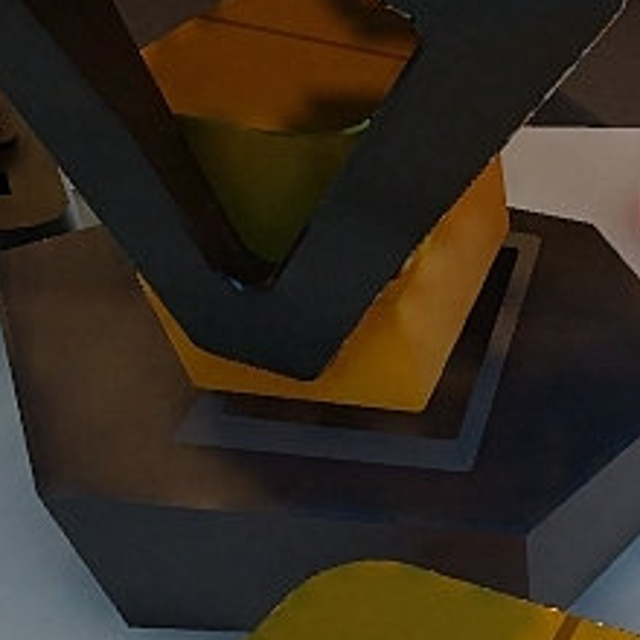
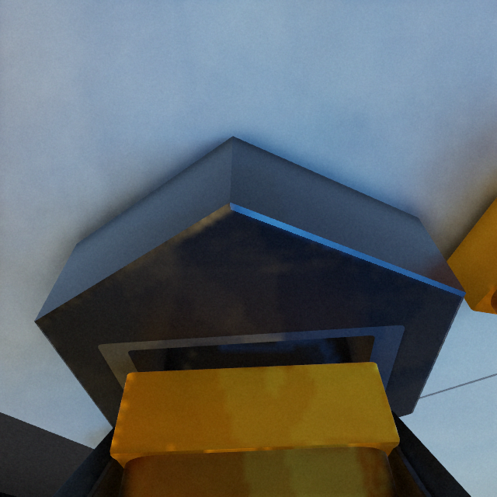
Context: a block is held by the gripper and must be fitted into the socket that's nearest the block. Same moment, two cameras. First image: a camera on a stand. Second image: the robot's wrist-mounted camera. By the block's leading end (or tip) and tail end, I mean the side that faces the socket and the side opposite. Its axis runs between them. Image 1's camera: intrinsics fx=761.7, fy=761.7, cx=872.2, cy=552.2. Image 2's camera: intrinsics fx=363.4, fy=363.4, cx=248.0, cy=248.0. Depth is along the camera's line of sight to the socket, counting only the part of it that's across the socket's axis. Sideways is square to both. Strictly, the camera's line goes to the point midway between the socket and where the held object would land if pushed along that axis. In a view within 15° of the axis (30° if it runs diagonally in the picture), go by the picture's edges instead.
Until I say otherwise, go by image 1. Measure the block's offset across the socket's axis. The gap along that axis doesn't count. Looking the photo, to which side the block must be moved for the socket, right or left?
Right

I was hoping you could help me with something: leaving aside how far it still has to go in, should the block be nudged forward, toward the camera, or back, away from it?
forward

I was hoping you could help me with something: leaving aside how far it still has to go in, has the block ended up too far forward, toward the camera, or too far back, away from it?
back

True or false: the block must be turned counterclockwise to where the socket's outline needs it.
True

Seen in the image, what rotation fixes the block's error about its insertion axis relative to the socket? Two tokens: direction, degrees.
anticlockwise 3

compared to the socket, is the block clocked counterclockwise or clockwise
clockwise

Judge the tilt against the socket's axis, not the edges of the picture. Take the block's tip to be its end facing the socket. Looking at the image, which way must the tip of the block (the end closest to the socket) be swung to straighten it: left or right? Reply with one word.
left

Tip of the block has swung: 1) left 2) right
2

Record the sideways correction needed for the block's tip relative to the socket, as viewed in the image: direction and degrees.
Left, 3°
